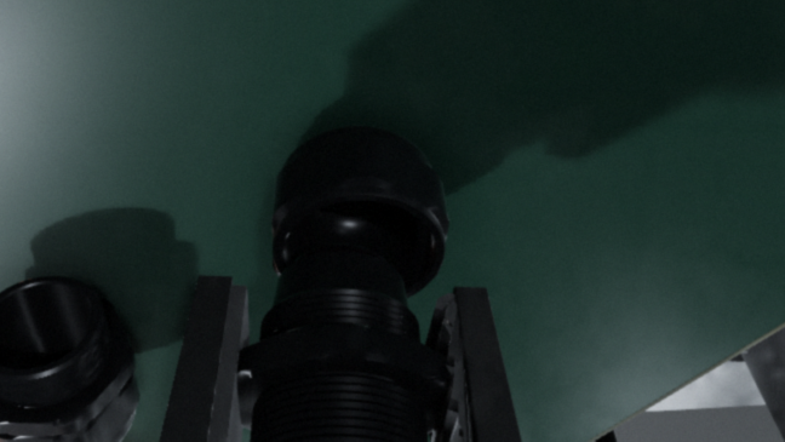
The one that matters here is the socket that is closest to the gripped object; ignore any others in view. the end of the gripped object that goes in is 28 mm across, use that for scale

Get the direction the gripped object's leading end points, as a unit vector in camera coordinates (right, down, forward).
[0.00, -0.75, 0.66]

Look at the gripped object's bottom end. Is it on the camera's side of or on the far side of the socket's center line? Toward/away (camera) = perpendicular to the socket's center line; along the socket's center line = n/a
far side

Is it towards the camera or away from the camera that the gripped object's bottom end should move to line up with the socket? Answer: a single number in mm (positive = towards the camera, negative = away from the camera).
1.5

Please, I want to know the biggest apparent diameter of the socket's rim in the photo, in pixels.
149 px

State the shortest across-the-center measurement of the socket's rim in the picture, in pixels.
101 px

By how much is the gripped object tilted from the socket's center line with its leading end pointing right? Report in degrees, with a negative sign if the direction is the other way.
1.1

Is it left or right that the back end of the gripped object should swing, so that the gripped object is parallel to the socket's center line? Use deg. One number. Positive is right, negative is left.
1.1

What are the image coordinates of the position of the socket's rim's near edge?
(358, 201)

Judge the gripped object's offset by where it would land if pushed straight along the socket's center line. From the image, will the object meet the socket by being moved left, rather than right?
No

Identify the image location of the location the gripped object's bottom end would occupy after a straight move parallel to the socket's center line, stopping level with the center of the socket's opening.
(340, 261)

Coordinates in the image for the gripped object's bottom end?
(340, 270)

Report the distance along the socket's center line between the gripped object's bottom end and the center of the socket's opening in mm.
2.7 mm

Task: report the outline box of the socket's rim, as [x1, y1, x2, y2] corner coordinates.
[284, 202, 433, 303]

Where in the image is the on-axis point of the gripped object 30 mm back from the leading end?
(339, 401)

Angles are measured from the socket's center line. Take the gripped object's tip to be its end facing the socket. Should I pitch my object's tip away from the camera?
Yes.

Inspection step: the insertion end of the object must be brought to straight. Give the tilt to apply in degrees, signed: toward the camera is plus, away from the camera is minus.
-6.7°
